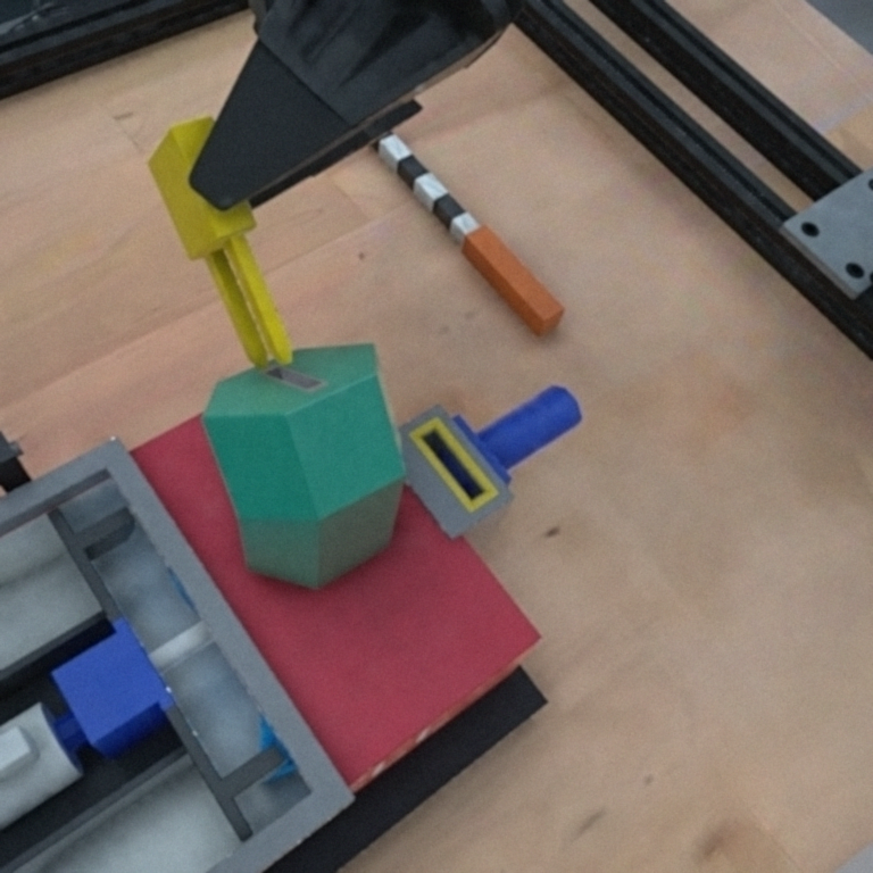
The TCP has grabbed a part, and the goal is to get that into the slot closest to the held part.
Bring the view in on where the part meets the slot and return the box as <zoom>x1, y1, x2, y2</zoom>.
<zoom>0, 30, 480, 510</zoom>
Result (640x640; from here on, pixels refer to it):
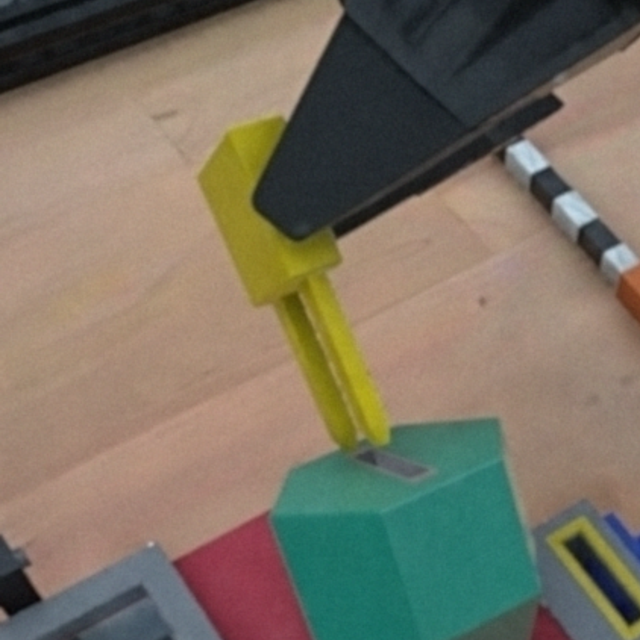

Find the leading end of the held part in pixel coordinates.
(366, 448)

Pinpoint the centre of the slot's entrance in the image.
(389, 463)

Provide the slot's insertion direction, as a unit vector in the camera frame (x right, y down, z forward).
[0.23, 0.89, 0.40]

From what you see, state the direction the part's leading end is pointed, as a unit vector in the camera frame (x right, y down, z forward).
[0.36, 0.91, 0.19]

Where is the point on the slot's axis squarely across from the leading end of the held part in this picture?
(383, 443)

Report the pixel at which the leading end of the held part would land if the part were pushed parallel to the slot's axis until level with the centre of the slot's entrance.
(373, 468)

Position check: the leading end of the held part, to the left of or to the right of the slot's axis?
left

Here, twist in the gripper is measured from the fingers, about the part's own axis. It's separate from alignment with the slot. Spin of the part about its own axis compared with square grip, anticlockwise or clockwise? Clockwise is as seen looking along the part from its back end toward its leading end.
anticlockwise

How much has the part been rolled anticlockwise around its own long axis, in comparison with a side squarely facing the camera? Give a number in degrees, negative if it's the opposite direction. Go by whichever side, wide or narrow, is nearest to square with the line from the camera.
18.2

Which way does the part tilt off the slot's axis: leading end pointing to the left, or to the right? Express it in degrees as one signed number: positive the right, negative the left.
5.2

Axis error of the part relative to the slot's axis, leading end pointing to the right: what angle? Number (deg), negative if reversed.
5.2

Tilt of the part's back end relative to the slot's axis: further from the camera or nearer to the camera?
further

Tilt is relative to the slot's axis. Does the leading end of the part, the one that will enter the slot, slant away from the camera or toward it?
toward
